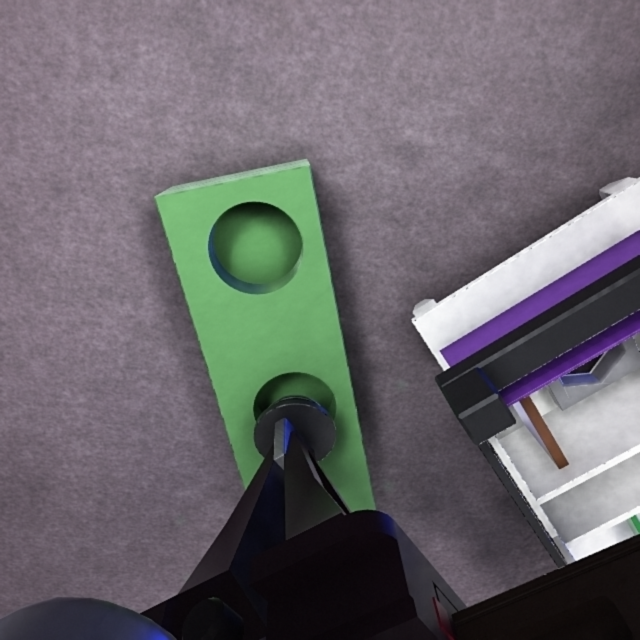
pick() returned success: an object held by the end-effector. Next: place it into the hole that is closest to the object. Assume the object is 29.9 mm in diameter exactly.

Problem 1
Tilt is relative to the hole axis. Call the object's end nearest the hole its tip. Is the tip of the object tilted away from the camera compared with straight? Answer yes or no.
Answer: no

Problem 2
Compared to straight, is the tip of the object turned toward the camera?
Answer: Yes

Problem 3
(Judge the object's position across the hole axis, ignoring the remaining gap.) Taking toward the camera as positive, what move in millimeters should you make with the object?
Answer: 2.6 mm

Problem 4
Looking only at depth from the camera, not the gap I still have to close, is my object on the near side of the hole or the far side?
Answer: It's on the far side.
